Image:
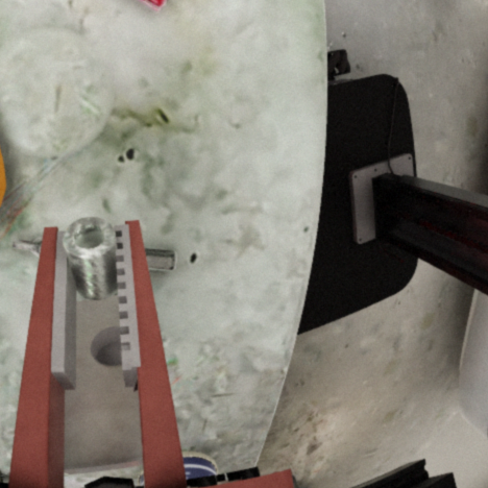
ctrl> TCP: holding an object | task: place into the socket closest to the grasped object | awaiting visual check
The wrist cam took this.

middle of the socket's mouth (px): (113,347)
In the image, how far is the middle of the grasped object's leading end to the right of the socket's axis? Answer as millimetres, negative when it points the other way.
-0.3
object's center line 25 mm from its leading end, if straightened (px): (87,230)
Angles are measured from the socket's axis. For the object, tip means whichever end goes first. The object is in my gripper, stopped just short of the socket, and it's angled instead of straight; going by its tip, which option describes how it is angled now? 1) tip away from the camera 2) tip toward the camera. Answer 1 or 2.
1
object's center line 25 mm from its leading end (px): (88,236)
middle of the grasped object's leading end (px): (98,283)
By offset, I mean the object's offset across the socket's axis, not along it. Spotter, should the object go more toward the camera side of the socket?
Yes
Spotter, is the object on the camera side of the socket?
No
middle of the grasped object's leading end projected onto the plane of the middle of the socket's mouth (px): (111,342)
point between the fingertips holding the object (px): (94,246)
